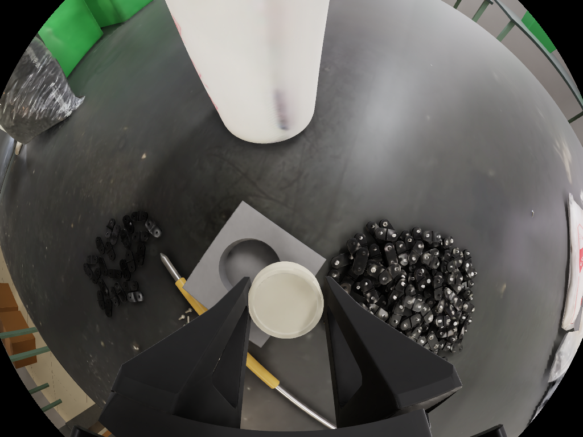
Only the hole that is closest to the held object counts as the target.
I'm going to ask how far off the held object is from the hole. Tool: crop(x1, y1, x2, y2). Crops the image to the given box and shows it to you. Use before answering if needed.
crop(190, 130, 390, 330)
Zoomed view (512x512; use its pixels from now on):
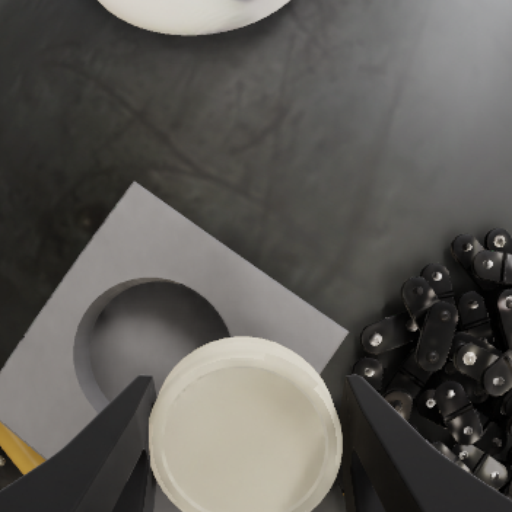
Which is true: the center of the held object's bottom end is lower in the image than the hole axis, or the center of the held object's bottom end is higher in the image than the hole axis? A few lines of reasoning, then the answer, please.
Leading end at (245, 421), hole at (151, 358)
Gap along the axis ≈ 19.5 mm
Pushed straight in, it lands at (246, 407)
Its miss has a component of 47.7 px toward the bottom of the picture
Scale that way ≈ 3.73 px/mm
Offset = 47.7 / 3.73 = 12.8 mm
=> lower
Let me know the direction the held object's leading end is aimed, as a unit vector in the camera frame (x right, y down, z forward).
[-0.01, 0.15, 0.99]
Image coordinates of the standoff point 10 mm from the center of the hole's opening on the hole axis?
(144, 361)
